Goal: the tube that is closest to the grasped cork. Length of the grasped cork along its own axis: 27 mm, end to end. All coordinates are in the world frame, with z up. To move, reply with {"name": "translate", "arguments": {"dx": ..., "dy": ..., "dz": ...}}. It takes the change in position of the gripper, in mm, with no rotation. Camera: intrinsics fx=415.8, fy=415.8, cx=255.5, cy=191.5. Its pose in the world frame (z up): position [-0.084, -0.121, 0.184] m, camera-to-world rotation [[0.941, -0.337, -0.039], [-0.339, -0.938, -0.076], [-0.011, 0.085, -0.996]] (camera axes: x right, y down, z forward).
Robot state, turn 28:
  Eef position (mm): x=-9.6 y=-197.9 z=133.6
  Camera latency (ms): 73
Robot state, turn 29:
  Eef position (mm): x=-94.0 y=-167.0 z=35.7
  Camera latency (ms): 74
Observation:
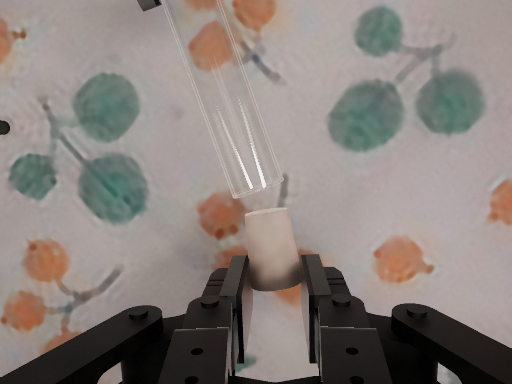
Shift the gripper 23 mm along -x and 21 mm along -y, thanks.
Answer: {"name": "translate", "arguments": {"dx": -23.0, "dy": -21.0, "dz": 0.0}}
